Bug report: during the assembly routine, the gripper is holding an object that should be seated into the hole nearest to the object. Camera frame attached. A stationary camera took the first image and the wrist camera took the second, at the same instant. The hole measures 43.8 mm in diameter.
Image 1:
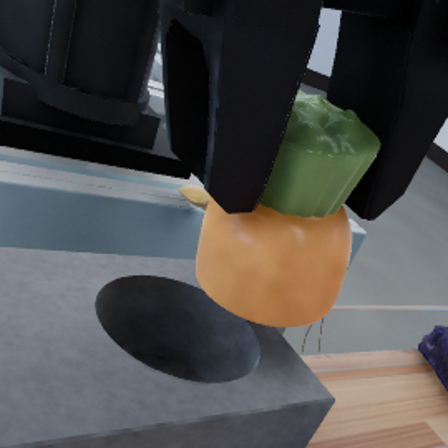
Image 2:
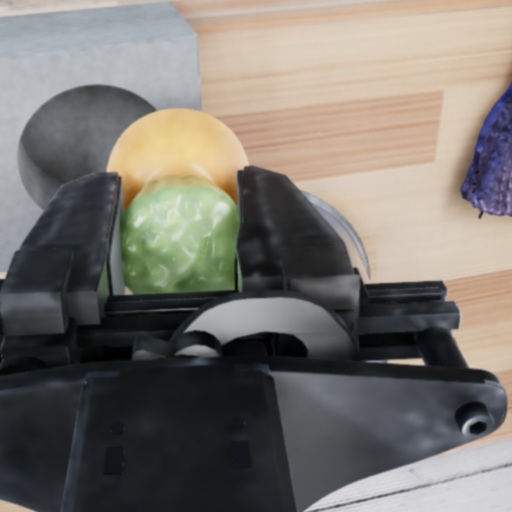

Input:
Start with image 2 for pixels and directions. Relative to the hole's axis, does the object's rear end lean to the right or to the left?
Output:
left
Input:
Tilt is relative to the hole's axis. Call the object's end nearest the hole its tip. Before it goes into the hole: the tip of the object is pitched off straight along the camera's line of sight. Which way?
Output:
Away from the lens
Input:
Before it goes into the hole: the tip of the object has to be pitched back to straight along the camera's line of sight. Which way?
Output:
Toward the lens
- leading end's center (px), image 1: (265, 285)
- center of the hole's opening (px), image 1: (181, 325)
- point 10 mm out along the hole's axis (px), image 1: (193, 292)
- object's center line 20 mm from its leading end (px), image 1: (283, 214)
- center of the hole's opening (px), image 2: (96, 158)
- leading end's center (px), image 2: (178, 171)
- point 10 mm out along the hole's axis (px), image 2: (99, 174)
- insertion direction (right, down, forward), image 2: [-0.23, -0.40, 0.89]
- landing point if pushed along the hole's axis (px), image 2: (168, 151)
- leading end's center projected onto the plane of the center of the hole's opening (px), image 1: (247, 326)
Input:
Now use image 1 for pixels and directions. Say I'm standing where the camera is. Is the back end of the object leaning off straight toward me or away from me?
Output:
Toward
